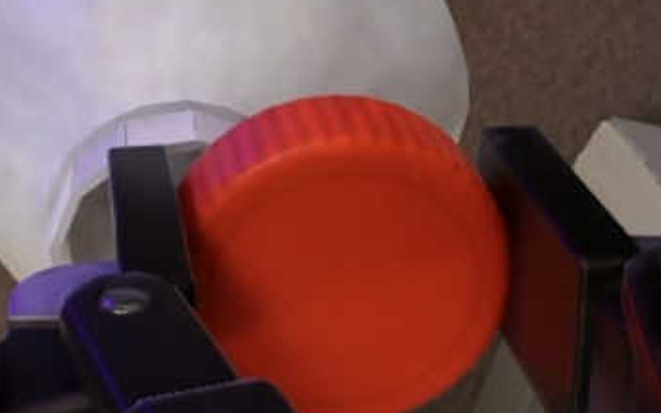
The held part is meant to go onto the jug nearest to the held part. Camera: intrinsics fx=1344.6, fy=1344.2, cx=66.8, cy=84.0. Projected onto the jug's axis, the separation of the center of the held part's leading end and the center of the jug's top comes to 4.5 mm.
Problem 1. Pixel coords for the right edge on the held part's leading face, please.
(484, 204)
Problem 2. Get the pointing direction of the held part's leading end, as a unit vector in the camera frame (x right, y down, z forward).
[0.00, -0.40, 0.92]
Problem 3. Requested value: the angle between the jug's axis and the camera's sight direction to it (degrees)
31 deg
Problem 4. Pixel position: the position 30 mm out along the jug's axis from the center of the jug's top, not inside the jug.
(196, 403)
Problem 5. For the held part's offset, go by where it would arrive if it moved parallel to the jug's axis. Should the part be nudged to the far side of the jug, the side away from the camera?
Yes
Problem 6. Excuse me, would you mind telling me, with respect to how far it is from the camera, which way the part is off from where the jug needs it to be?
Too near the camera
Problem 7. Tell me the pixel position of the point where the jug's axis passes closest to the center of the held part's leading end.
(183, 278)
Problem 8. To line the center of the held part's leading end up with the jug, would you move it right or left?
left
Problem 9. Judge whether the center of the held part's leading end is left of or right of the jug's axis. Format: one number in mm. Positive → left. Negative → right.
-18.0
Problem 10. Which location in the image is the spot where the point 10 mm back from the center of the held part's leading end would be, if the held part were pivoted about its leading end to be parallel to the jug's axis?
(335, 280)
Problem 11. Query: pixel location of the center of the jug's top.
(181, 259)
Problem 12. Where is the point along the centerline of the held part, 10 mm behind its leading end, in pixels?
(338, 279)
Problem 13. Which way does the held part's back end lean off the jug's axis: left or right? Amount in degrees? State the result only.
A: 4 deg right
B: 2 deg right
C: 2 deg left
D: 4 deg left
B
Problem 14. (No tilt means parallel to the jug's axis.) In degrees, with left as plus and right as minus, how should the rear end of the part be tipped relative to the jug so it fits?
+2°
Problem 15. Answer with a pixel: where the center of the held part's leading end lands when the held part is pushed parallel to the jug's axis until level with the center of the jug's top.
(317, 218)
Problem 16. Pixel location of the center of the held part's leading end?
(322, 236)
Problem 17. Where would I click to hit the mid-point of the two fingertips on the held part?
(317, 203)
